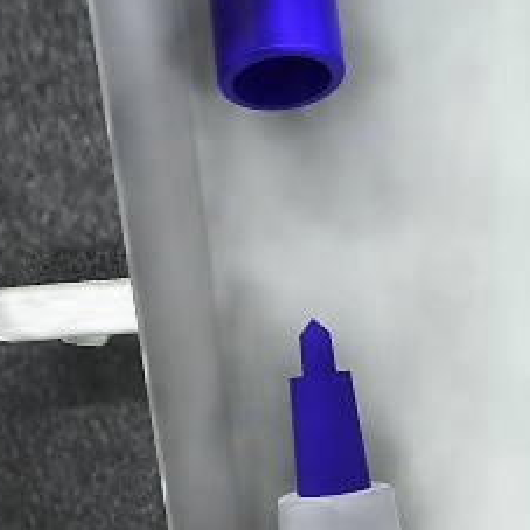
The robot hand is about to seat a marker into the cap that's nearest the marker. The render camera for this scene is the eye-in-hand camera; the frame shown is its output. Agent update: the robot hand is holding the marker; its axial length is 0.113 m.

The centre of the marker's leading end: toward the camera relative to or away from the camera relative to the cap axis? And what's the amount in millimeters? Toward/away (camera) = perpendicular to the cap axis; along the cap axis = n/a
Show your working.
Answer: Leading end at (312, 317), cap at (282, 82)
Gap along the axis ≈ 26.6 mm
Pushed straight in, it lands at (283, 74)
Its miss has a component of 8.0 px toward the camera
Scale that way ≈ 4.24 px/mm
Offset = 8.0 / 4.24 = 1.9 mm
Answer: Toward, 1.9 mm
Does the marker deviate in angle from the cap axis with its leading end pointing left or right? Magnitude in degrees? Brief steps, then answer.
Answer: Leading end at (312, 317)
20 mm back along its center line: (332, 475)
If it were straight, that would be at (331, 475)
The difference has a component of 1.4 px right
At about 7.48 px/mm, that's 1.4 / 7.48 = 0.2 mm
Its rear end leans asin(0.2 / 20) = 1° that way, so its leading end points left
Answer: Left, 1°
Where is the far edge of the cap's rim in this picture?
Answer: (284, 105)
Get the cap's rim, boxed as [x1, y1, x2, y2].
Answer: [232, 56, 331, 106]
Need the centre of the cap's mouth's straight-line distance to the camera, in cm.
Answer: 9.6 cm
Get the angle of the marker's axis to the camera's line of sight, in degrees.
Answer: 83°
